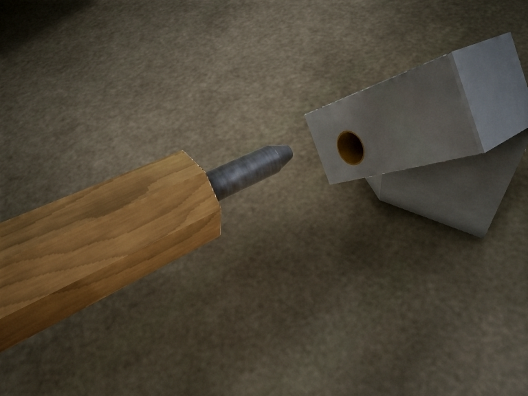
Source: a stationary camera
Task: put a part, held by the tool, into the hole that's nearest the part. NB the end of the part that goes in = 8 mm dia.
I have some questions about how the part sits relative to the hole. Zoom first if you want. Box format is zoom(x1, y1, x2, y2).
zoom(220, 0, 440, 220)
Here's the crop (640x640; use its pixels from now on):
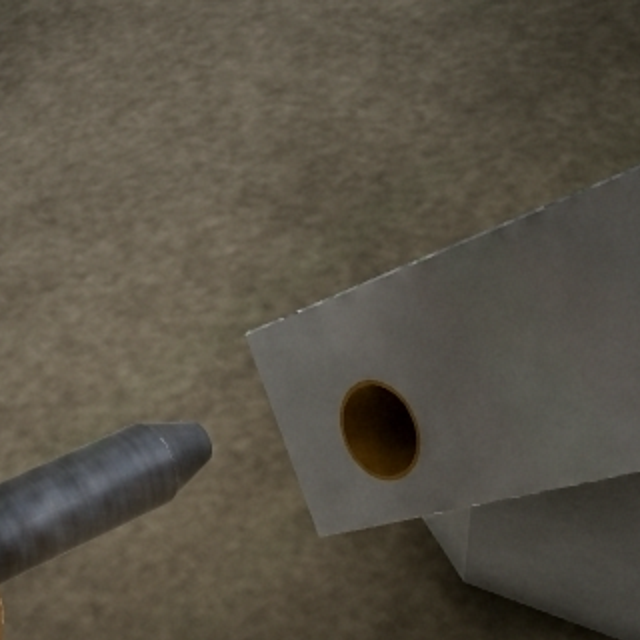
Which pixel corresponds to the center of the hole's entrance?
(379,430)
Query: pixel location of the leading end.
(199,441)
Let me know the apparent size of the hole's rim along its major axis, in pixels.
95 px
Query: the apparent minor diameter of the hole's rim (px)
68 px
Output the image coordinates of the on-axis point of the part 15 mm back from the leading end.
(73,499)
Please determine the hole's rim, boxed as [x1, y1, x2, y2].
[343, 384, 416, 476]
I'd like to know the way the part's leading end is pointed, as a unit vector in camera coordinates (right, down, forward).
[0.77, -0.40, 0.50]
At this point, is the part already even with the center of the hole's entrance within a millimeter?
no
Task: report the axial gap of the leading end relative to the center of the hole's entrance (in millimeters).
24 mm
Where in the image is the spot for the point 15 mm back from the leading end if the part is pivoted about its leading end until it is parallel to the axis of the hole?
(74,491)
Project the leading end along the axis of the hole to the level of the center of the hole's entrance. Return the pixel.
(369,371)
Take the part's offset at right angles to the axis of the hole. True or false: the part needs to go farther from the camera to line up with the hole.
True
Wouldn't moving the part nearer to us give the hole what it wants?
No
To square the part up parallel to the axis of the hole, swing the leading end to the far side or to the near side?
far side
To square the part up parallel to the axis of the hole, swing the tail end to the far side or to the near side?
near side
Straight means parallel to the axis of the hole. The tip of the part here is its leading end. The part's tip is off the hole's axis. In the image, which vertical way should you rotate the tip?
Down
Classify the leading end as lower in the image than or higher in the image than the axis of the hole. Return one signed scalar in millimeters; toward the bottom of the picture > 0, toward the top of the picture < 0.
-6
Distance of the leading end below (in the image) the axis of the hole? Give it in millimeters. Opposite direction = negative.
-6
